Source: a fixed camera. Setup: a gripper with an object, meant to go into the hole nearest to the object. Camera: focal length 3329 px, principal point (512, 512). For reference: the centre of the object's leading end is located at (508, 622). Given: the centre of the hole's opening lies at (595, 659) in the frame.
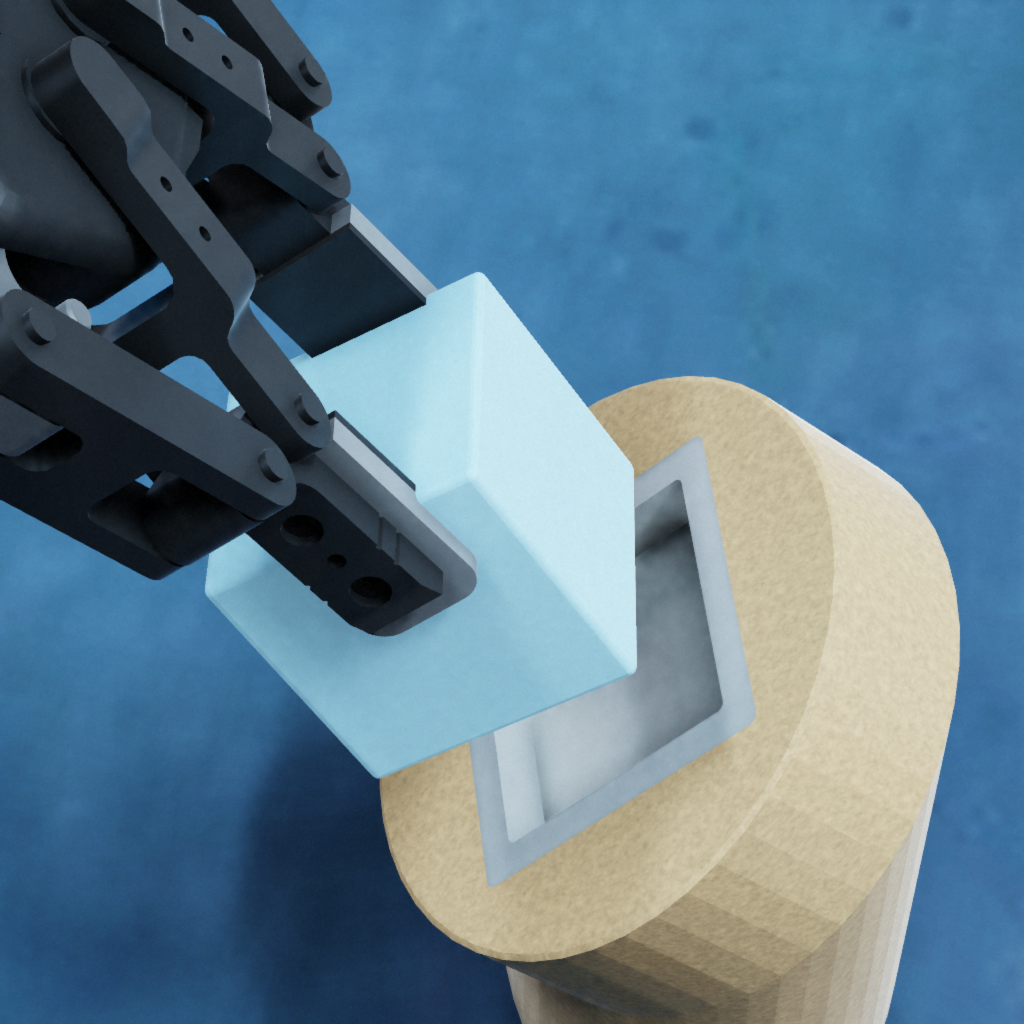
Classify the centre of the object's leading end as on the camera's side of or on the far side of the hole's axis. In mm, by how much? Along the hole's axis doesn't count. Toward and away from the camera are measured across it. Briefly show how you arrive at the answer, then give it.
Leading end at (508, 622), hole at (595, 659)
Gap along the axis ≈ 33.2 mm
Pushed straight in, it lands at (641, 693)
Its miss has a component of 56.5 px towards the camera
Scale that way ≈ 3.7 px/mm
Offset = 56.5 / 3.7 = 15.3 mm
Answer: Camera's side, 15.3 mm
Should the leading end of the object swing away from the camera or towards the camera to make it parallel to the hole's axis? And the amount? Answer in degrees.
0°
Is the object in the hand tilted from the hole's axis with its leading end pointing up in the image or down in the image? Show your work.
Leading end at (508, 622)
10 mm back along its center line: (476, 584)
If it were straight, that would be at (465, 599)
The difference has a component of 18.1 px up in the image
At about 6.06 px/mm, that's 18.1 / 6.06 = 3.0 mm
Its rear end leans asin(3.0 / 10) = 17° that way, so its leading end points down in the image
Answer: Down
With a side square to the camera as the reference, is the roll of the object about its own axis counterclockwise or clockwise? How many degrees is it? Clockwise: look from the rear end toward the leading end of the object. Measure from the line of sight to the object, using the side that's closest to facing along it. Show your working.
Across its leading end, its midline runs from (382, 675) to (637, 567)
Square to the camera, that would run from (393, 719) to (622, 525)
So it's rolled about 28° clockwise
Answer: Clockwise, 28°
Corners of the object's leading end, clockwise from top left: (388, 574), (636, 465), (639, 675), (375, 784)
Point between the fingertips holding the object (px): (417, 471)
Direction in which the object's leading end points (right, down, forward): [0.52, 0.64, 0.57]
